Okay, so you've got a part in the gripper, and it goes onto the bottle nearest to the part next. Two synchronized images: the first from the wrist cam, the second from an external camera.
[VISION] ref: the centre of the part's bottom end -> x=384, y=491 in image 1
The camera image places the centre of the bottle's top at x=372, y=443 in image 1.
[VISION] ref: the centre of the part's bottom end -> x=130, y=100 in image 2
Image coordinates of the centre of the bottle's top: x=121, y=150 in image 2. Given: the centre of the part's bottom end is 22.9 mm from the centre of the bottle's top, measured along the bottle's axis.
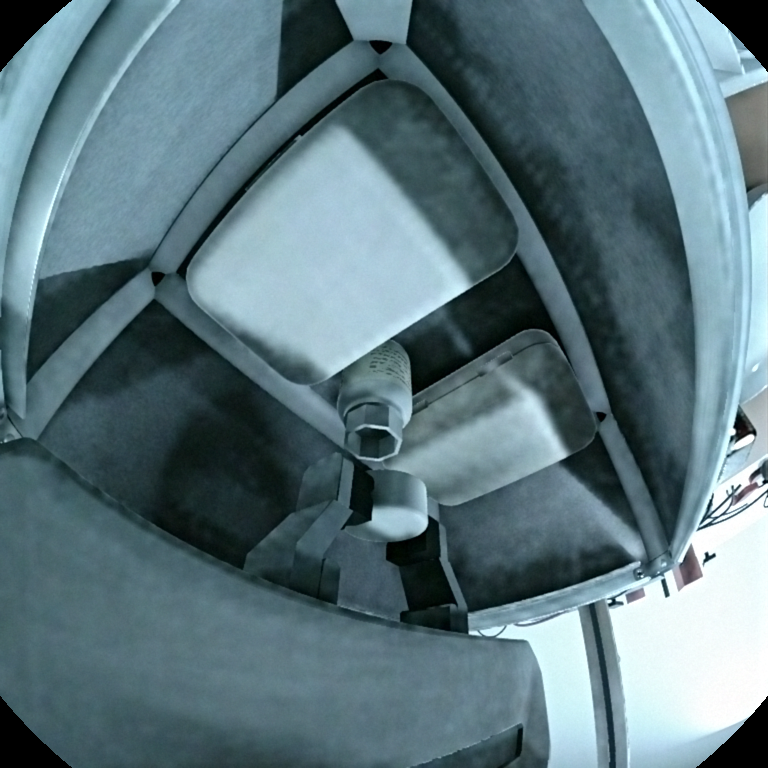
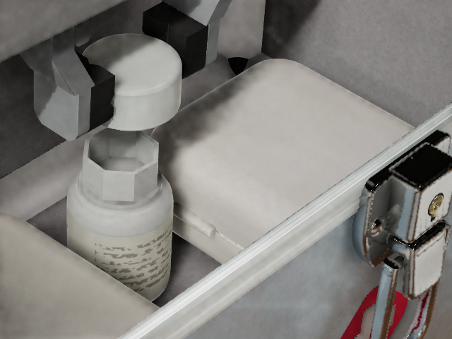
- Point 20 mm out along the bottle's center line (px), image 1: x=369, y=486
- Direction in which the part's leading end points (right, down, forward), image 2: [-0.05, 0.77, 0.63]
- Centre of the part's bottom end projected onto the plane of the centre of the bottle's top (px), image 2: x=128, y=161
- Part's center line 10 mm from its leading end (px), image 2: x=130, y=72
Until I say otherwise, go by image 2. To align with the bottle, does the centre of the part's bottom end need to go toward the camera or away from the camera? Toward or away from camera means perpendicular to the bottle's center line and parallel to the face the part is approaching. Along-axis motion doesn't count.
Away
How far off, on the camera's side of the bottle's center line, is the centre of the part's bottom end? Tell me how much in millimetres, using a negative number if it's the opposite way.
5.2
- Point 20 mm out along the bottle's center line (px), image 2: x=122, y=97
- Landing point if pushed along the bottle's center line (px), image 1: x=385, y=441
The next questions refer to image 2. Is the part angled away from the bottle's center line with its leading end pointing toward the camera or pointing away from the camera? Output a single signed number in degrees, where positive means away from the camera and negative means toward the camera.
0
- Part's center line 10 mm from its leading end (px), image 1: x=383, y=516
